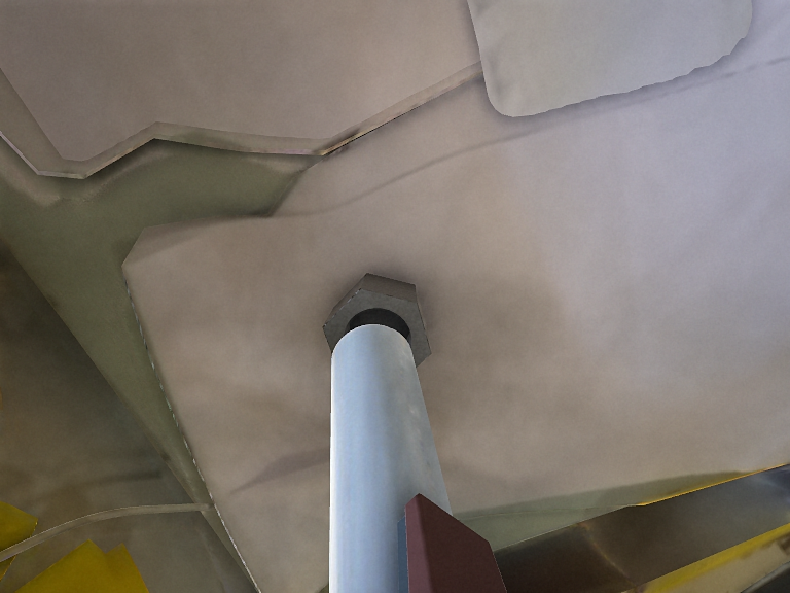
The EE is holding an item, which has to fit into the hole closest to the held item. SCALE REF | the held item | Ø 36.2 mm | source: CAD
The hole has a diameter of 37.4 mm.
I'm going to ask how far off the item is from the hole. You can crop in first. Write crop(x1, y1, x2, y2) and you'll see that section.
crop(140, 173, 560, 593)
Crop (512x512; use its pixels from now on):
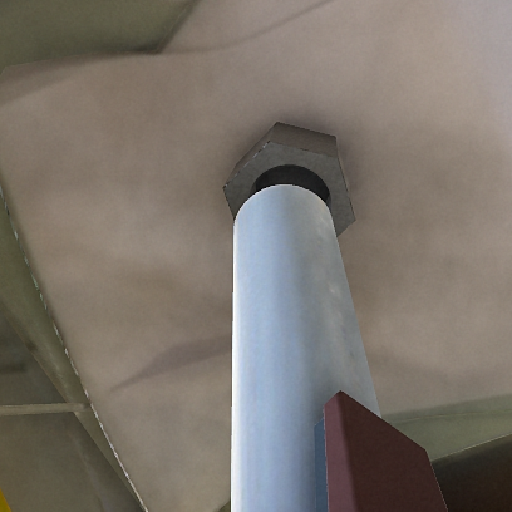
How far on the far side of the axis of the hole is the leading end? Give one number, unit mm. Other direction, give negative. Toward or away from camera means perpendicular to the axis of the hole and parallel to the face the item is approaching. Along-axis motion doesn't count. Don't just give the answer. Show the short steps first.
Leading end at x=283, y=224, hole at x=289, y=204
Gap along the axis ≈ 32.3 mm
Pushed straight in, it lands at x=288, y=192
Its miss has a component of 11.6 px to the near side
Scale that way ≈ 2.09 px/mm
Offset = 11.6 / 2.09 = 5.6 mm
=> -5.6
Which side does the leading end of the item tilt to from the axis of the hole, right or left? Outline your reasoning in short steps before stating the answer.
Leading end at x=283, y=224
50 mm back along its center line: x=294, y=320
If it were straight, that would be at x=268, y=303
The difference has a component of 28.3 px right
At about 3.66 px/mm, that's 28.3 / 3.66 = 7.7 mm
Its tail end leans asin(7.7 / 50) = 9° that way, so its leading end points left
=> left
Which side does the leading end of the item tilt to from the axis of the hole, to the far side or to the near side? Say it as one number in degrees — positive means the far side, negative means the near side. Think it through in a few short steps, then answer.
Leading end at x=283, y=224
50 mm back along its center line: x=294, y=320
If it were straight, that would be at x=268, y=303
The difference has a component of 14.2 px to the far side
At about 3.16 px/mm, that's 14.2 / 3.16 = 4.5 mm
Its tail end leans asin(4.5 / 50) = 5° that way, so its leading end points to the near side
=> -5
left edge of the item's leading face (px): x=236, y=220
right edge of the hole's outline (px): x=331, y=211
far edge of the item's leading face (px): x=276, y=262
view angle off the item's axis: 32°
